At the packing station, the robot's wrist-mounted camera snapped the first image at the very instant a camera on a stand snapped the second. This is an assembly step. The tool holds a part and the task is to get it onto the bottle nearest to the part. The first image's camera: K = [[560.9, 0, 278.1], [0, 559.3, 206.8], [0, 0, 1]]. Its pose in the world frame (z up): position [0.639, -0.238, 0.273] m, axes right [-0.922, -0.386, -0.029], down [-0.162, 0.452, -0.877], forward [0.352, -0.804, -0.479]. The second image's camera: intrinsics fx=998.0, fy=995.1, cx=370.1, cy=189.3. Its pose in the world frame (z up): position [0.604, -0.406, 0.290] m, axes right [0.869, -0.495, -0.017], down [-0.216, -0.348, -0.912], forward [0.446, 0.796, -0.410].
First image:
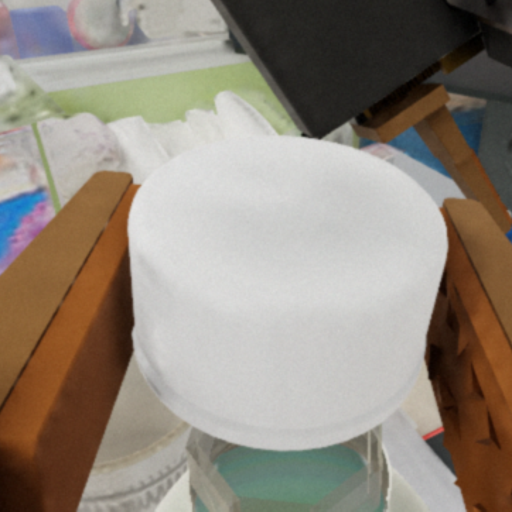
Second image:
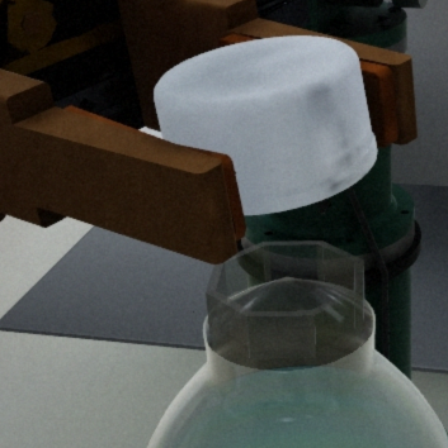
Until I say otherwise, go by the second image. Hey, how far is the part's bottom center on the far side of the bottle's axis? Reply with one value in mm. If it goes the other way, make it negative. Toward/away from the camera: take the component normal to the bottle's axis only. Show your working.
The second image: bottom at [275, 168], bottle at [287, 275]
The first image: bottom at [278, 324], bottle at [286, 423]
Let g be the gap along the axis, d the offset away from the second image's camera, and s the offset to the right in the second image
s ≈ -0.8 mm
In the second image it looks 15.8 mm out along the axis: 0.88 g + 0.48 d = 15.8
In the first image it looks 10.0 mm out along the axis: 0.65 g - 0.52 d + 0.56 s = 10.0
Solving: g = 17.2 mm, d = 1.4 mm
Answer: 1.4
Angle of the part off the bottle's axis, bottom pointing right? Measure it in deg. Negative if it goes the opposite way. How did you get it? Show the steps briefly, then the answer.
Bottom at [275, 168]
10 mm back along its center line: [262, 105]
If it were straight, that would be at [271, 104]
The difference has a component of 8.8 px left
At about 7.04 px/mm, that's 8.8 / 7.04 = 1.2 mm
Its rear end leans asin(1.2 / 10) = 7° that way, so its bottom points right
Answer: 7
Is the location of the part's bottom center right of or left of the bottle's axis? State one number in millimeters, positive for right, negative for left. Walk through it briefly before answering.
Bottom at [275, 168], bottle at [287, 275]
Gap along the axis ≈ 17.2 mm
Pushed straight on, it lands at [281, 271]
Its miss has a component of 5.1 px left
Scale that way ≈ 6.54 px/mm
Offset = 5.1 / 6.54 = 0.8 mm
Answer: -0.8
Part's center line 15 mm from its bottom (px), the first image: [289, 209]
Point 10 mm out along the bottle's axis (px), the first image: [284, 364]
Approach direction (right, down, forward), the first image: [0.03, 0.88, 0.48]
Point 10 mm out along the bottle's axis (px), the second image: [283, 217]
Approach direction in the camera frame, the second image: [0.02, 0.91, 0.41]
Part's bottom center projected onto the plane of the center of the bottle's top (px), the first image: [282, 433]
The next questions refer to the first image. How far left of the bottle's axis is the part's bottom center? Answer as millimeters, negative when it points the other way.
0.5
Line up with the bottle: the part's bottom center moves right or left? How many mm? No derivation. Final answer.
Right, 0.5 mm
